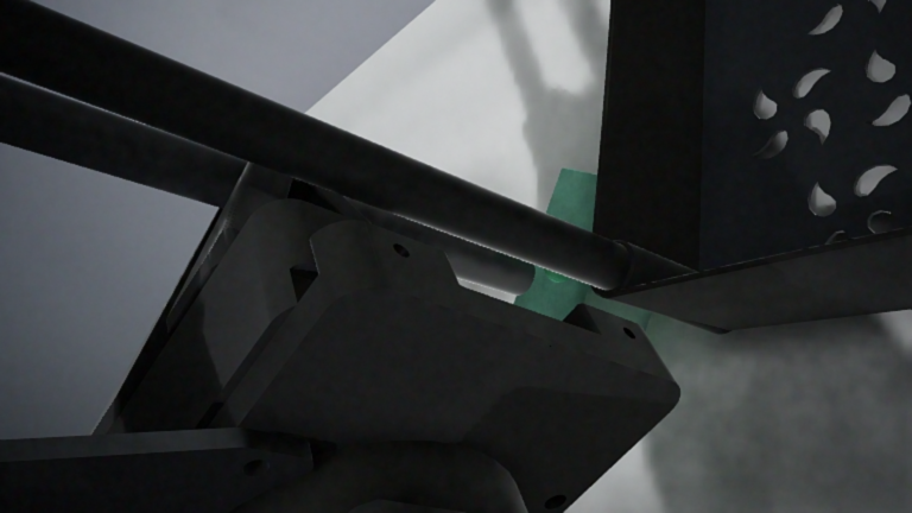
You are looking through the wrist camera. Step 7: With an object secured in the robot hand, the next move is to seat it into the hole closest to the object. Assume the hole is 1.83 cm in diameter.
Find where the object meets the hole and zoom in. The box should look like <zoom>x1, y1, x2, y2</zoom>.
<zoom>410, 180, 620, 390</zoom>
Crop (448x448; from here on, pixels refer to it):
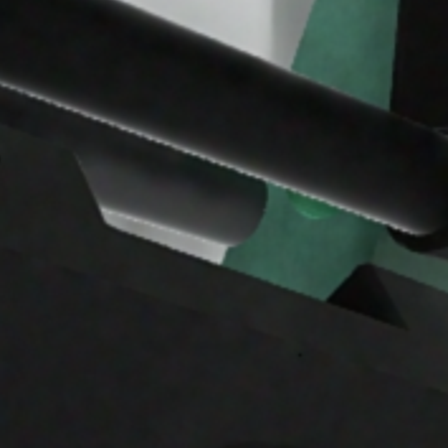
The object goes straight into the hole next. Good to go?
No. Tilt the object's rear end 3° away from the viewer, pivoting on its leading end. Move the object 10.7 mm toward the top of the picture. Then guide it straight in.
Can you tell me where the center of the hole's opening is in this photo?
[329, 157]
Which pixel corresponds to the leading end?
[237, 204]
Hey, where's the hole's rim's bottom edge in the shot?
[307, 217]
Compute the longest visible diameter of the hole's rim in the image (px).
127 px
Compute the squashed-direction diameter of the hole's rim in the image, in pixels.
85 px
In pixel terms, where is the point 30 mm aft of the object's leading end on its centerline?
[78, 152]
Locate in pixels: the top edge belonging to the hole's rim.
[351, 97]
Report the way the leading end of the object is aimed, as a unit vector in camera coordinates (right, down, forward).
[0.74, 0.24, 0.63]
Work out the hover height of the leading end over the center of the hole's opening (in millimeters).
13.4 mm
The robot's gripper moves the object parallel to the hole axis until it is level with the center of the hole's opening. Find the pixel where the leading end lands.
[305, 227]
